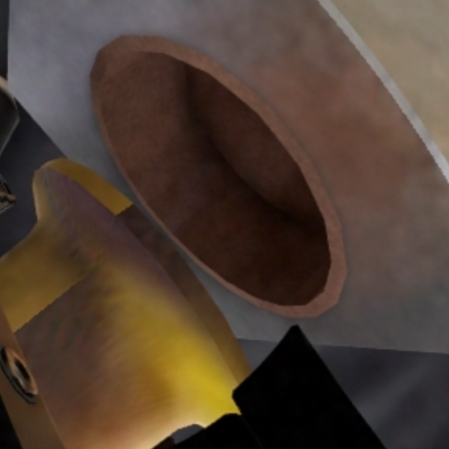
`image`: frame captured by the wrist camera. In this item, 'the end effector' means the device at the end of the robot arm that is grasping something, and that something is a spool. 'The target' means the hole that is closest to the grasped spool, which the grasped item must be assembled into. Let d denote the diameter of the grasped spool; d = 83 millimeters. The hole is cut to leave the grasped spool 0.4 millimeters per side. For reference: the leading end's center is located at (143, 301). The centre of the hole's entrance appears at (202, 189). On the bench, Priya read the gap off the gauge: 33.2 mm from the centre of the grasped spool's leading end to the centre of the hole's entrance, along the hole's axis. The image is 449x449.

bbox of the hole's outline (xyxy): [99, 51, 328, 306]
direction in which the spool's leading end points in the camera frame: [0.76, -0.60, 0.24]
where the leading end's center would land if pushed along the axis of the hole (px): (232, 221)
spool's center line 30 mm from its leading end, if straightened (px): (54, 382)
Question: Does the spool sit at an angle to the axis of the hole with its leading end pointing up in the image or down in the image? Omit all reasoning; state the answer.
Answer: down
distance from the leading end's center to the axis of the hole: 0.0119 m
